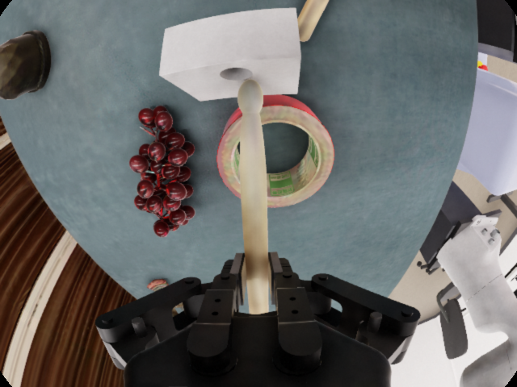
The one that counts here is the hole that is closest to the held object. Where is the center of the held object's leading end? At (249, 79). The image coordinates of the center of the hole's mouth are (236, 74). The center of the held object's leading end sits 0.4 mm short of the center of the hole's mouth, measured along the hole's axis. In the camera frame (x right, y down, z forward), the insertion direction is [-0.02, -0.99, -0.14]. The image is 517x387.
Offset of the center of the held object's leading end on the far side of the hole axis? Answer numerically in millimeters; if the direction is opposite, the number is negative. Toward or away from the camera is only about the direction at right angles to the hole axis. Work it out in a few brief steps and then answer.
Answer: Leading end at (249, 79), hole at (236, 74)
Gap along the axis ≈ 0.4 mm
Pushed straight in, it lands at (249, 78)
Its miss has a component of 4.6 px to the far side
Scale that way ≈ 0.67 px/mm
Offset = 4.6 / 0.67 = 6.9 mm
So: 6.9

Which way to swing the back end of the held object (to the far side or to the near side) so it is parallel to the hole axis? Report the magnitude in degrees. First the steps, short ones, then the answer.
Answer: If it were straight, the held object would be seen about 67° from end-on
It's seen about 76° from end-on
Its back end leans 76 - 67 = 9° to the far side, so its leading end points to the near side
So: 9 degrees to the near side
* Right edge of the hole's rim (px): (252, 74)
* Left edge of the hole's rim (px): (219, 75)
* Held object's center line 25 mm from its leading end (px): (251, 120)
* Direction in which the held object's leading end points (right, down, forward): [-0.03, -0.96, -0.29]
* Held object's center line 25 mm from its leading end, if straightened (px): (250, 119)
